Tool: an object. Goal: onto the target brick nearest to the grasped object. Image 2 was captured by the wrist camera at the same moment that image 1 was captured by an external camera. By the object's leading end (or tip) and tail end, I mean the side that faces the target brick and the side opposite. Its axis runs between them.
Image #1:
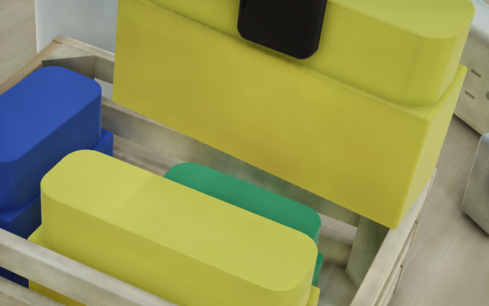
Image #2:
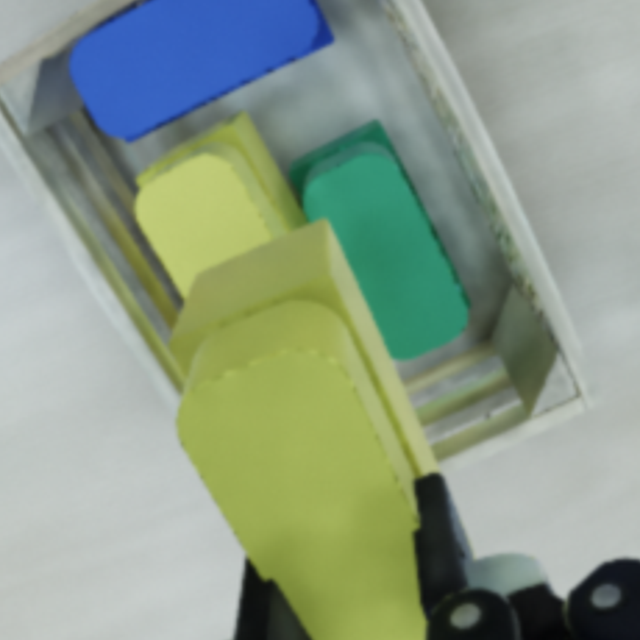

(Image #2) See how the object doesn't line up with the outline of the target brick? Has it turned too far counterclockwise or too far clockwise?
clockwise
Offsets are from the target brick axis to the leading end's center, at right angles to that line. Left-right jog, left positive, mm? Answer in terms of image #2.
-14.8 mm
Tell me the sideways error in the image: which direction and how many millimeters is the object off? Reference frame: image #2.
Left, 14.8 mm
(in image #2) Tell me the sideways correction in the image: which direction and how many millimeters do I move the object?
Right, 14.8 mm
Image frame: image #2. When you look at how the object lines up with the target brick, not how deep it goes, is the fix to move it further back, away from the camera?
No
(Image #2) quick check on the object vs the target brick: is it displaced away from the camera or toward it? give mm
away from the camera, 22.9 mm
